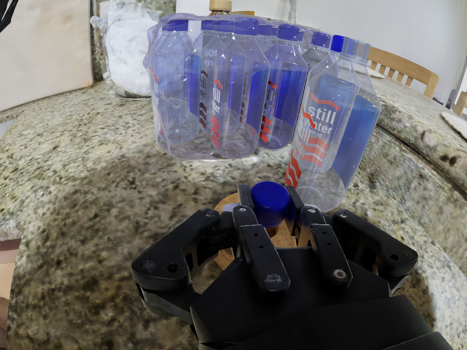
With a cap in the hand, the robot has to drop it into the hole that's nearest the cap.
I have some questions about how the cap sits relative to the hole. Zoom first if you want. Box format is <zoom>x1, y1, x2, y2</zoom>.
<zoom>200, 170, 300, 270</zoom>
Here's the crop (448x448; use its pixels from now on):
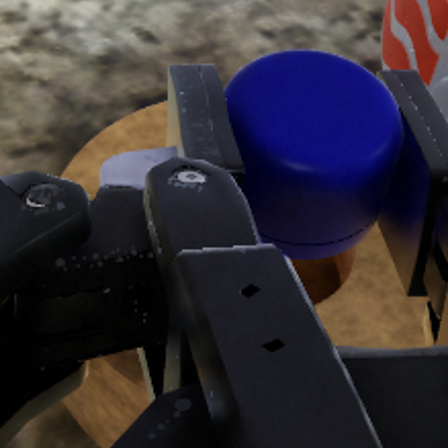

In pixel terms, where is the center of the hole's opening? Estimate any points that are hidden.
(264, 236)

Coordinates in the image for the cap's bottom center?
(294, 190)

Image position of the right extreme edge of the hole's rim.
(354, 260)

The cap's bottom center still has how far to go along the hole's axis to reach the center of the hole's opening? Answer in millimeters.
18 mm

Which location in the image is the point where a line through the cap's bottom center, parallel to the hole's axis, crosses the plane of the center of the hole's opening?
(275, 258)

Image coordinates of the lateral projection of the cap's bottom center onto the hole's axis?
(282, 168)

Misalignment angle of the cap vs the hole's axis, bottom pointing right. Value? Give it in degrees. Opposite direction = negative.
1.1

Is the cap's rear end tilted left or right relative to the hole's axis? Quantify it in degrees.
1.1° left

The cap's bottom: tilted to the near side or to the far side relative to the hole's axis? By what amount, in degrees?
2.8° to the far side

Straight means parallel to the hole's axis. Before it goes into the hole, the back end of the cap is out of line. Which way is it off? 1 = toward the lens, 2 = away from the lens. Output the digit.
1

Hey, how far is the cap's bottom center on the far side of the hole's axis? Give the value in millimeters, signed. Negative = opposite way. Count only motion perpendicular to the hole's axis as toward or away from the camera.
-4

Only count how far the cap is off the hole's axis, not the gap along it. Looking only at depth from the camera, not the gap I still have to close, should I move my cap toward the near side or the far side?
Toward the far side.

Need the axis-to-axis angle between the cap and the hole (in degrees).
3.0
